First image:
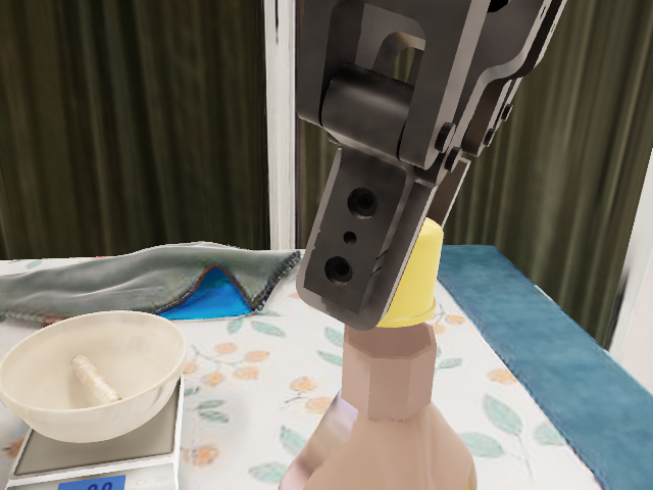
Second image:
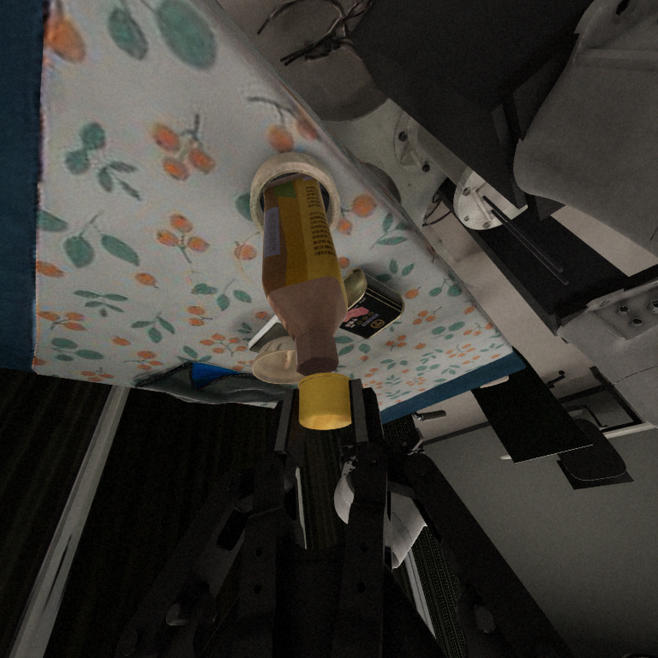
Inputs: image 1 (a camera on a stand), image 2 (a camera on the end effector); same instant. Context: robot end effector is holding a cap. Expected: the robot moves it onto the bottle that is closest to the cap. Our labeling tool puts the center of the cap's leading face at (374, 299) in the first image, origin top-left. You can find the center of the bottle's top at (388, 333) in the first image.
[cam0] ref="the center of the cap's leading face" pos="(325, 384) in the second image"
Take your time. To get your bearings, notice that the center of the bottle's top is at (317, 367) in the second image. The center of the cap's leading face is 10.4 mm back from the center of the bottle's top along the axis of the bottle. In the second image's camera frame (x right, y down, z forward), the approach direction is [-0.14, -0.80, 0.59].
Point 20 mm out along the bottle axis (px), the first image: (394, 267)
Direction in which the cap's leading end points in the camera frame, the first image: [-0.09, 0.95, 0.31]
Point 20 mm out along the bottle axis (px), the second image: (321, 398)
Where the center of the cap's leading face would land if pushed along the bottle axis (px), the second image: (323, 369)
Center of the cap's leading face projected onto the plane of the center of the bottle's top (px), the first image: (371, 333)
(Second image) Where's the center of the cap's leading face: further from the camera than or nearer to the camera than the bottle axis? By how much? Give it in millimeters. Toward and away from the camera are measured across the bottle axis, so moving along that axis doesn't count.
Further, 4 mm
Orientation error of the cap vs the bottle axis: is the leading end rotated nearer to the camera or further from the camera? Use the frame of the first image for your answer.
Nearer
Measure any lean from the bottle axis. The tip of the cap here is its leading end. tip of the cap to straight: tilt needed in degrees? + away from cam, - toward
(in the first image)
+5°
